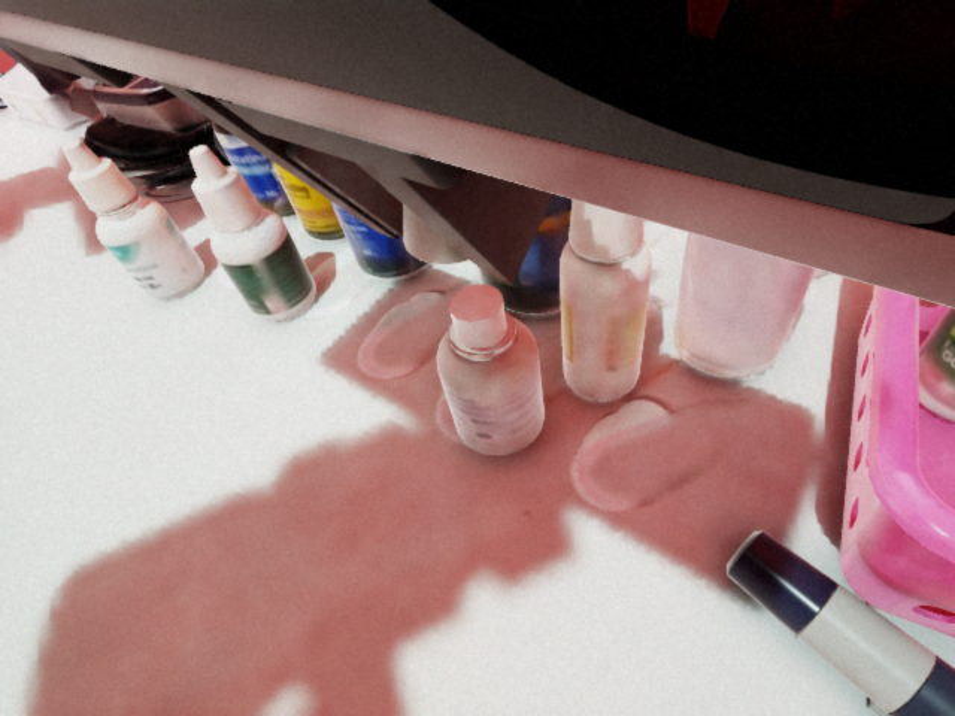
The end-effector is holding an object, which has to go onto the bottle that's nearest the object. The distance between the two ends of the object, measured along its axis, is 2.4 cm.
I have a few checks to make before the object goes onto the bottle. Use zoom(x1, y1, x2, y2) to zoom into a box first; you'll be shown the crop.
zoom(310, 130, 570, 390)
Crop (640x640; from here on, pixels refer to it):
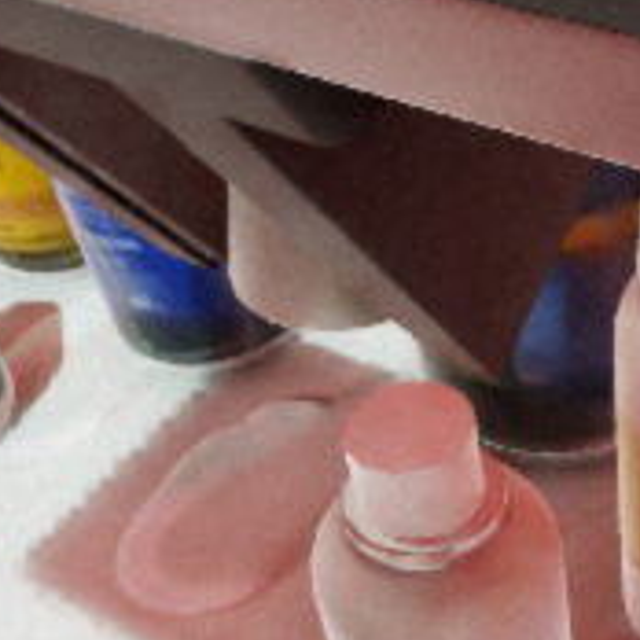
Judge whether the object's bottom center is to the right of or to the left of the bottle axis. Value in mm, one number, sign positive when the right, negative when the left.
-3.1
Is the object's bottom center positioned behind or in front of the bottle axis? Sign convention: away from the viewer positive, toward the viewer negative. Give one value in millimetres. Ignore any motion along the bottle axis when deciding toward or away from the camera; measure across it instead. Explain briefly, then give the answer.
Bottom at (340, 271), bottle at (407, 425)
Gap along the axis ≈ 24.2 mm
Pushed straight on, it lands at (385, 459)
Its miss has a component of 29.1 px toward the viewer
Scale that way ≈ 6.5 px/mm
Offset = 29.1 / 6.5 = 4.5 mm
So: -4.5
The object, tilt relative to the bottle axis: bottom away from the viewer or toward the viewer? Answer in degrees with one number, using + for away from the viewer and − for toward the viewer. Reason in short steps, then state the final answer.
Bottom at (340, 271)
10 mm back along its center line: (331, 170)
If it were straight, that would be at (318, 175)
The difference has a component of 3.3 px away from the viewer
At about 6.4 px/mm, that's 3.3 / 6.4 = 0.5 mm
Its upper end leans asin(0.5 / 10) = 3° that way, so its bottom points toward the viewer
So: -3
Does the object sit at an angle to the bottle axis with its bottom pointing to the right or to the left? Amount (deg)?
Left, 7°
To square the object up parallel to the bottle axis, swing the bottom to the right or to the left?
Right
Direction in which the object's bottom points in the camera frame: [0.04, 0.70, 0.71]
